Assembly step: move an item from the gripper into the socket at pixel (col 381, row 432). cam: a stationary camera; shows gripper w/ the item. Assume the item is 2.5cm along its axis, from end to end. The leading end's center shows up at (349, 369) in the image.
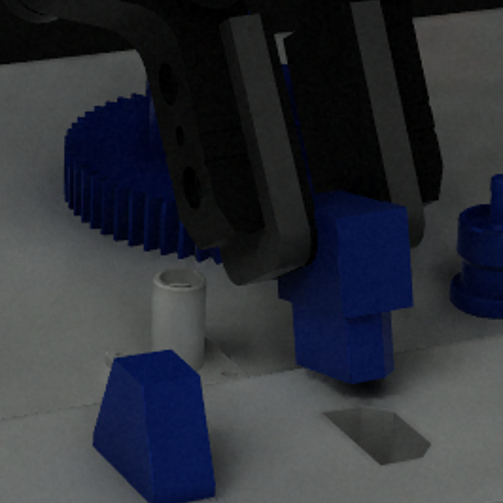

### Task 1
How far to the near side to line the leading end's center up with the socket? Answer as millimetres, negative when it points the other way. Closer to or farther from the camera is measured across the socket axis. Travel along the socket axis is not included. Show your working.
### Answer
Leading end at (349, 369), socket at (381, 432)
Gap along the axis ≈ 2.6 mm
Pushed straight in, it lands at (349, 384)
Its miss has a component of 45.7 px to the far side
Scale that way ≈ 2.88 px/mm
Offset = 45.7 / 2.88 = 15.9 mm
Answer: 15.9
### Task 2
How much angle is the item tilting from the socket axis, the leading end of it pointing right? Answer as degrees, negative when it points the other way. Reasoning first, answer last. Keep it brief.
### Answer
Leading end at (349, 369)
20 mm back along its center line: (340, 239)
If it were straight, that would be at (357, 246)
The difference has a component of 16.9 px left
At about 6.72 px/mm, that's 16.9 / 6.72 = 2.5 mm
Its rear end leans asin(2.5 / 20) = 7° that way, so its leading end points right
Answer: 7
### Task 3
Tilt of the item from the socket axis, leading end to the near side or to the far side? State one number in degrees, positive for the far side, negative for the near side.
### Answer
-12
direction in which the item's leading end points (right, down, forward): [0.06, 0.98, 0.20]
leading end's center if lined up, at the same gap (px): (383, 416)
